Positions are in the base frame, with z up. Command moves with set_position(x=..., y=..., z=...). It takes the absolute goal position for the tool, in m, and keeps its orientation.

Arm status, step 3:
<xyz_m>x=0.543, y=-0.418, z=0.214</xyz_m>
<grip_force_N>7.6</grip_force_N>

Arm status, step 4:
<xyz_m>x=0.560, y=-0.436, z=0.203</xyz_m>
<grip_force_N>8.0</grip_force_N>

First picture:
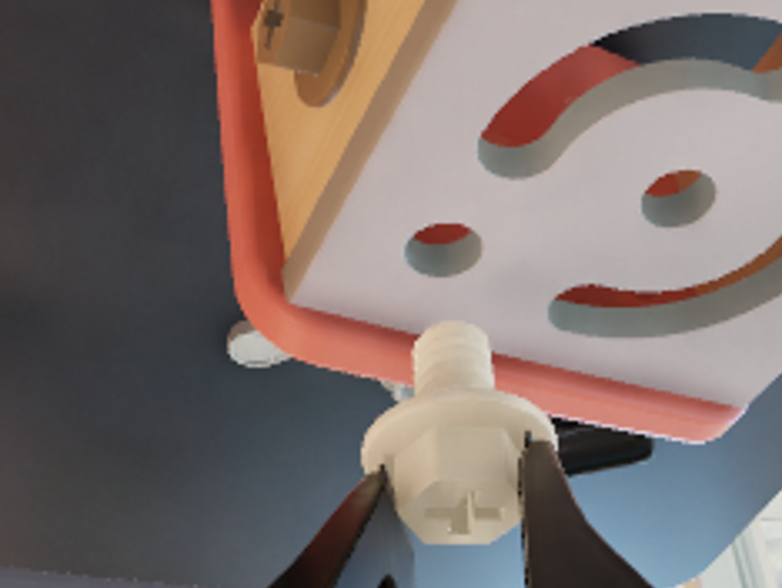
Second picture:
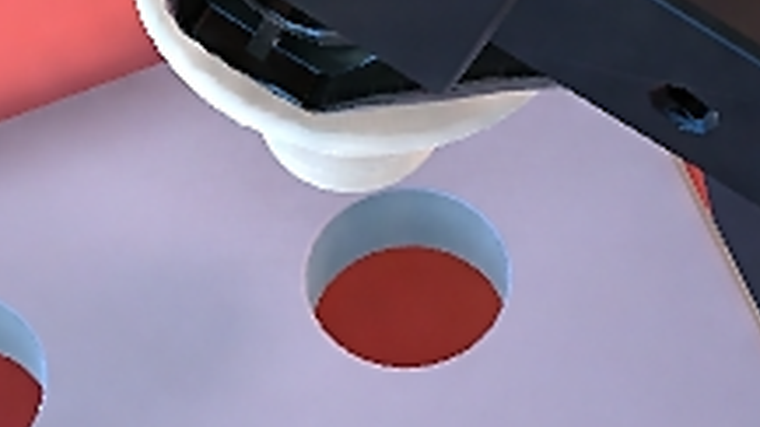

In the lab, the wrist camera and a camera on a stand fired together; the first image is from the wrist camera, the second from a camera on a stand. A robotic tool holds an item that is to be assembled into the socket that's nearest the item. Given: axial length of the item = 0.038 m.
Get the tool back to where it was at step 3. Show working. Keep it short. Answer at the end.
Now at x=0.560, y=-0.436, z=0.203
Move by x=-0.017, y=0.018, z=0.011
x: 0.560 - 0.017 = 0.543
y: -0.436 + 0.018 = -0.418
z: 0.203 + 0.011 = 0.214
So: set_position(x=0.543, y=-0.418, z=0.214)
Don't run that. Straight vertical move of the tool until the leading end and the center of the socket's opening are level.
set_position(x=0.560, y=-0.436, z=0.185)
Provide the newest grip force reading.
8.0 N
